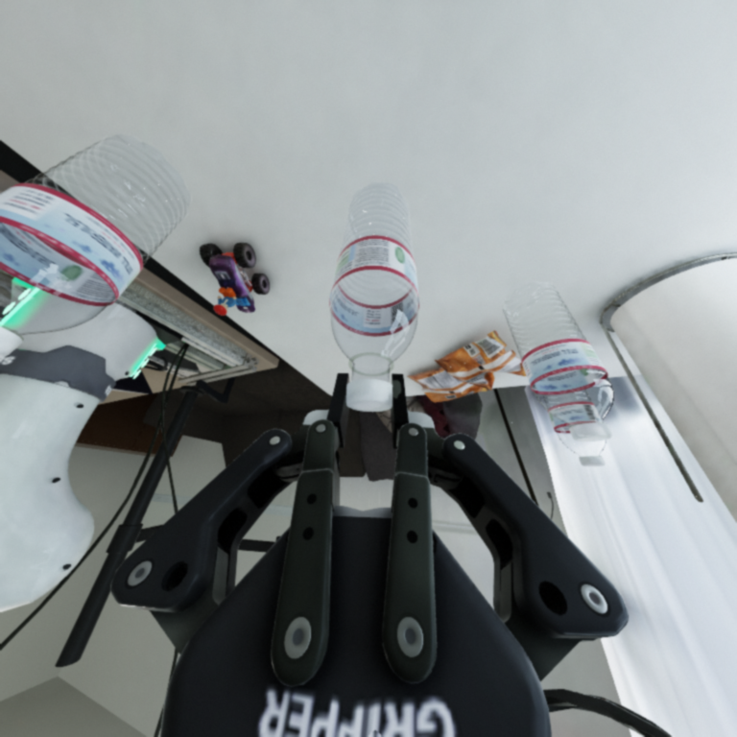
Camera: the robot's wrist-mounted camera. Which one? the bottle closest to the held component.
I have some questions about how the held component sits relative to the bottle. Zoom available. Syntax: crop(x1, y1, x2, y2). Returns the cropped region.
crop(320, 360, 420, 460)
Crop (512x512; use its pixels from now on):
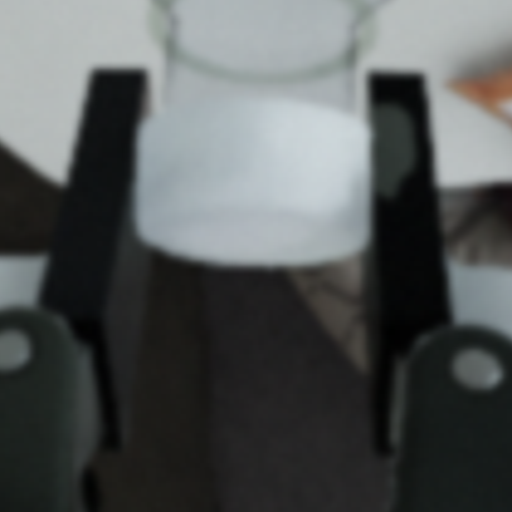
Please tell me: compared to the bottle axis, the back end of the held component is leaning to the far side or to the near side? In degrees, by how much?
Far side, 5°
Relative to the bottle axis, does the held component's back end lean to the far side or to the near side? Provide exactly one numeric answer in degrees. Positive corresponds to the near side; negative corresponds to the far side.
-5
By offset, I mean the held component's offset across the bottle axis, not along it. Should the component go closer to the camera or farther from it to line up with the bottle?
Closer
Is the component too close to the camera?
No.
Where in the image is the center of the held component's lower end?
(257, 141)
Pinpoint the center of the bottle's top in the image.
(258, 107)
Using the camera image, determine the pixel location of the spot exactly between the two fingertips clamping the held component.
(260, 140)
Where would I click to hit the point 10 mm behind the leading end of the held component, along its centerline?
(253, 226)
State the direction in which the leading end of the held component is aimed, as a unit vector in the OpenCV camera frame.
[0.04, -0.91, 0.41]
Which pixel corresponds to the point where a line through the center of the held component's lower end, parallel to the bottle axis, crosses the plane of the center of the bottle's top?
(258, 115)
